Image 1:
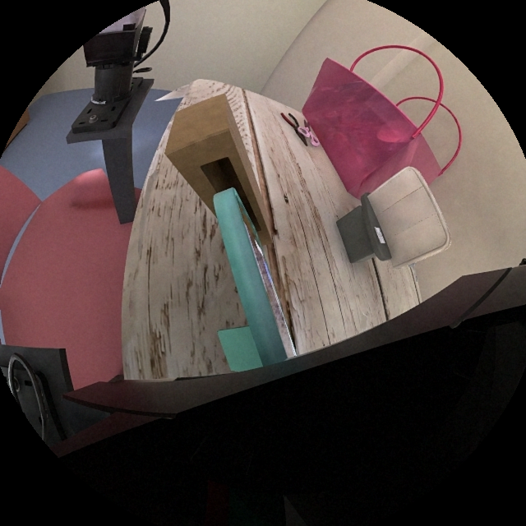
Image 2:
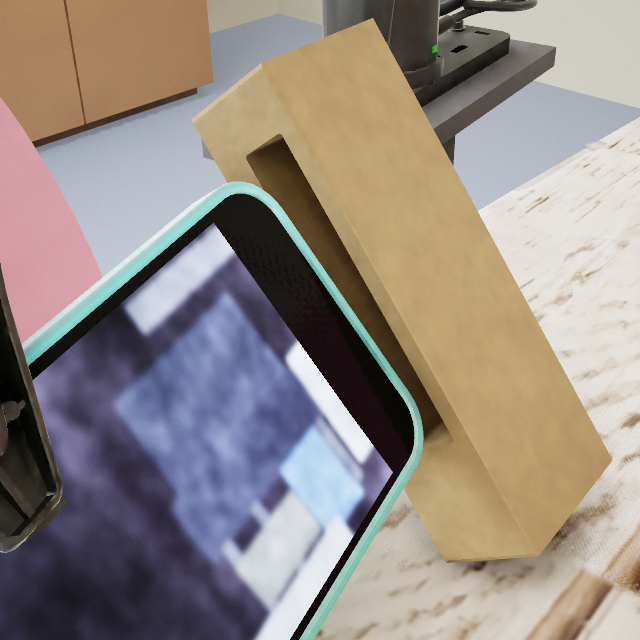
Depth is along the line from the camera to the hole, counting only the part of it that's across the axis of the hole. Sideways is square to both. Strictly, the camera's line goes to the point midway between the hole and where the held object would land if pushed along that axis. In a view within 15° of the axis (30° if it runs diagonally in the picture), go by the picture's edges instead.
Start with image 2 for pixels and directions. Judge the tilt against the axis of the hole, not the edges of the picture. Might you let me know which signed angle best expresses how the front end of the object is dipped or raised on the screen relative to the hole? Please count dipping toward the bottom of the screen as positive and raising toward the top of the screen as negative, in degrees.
-9.9°

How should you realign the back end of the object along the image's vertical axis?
Tilt it up

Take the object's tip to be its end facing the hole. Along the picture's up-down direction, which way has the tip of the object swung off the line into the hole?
Upward

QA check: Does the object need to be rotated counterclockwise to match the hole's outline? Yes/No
Yes

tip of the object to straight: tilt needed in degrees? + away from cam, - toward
-5.3°

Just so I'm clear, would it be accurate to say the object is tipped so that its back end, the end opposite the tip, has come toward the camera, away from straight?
Yes

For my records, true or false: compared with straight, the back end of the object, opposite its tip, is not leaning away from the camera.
True
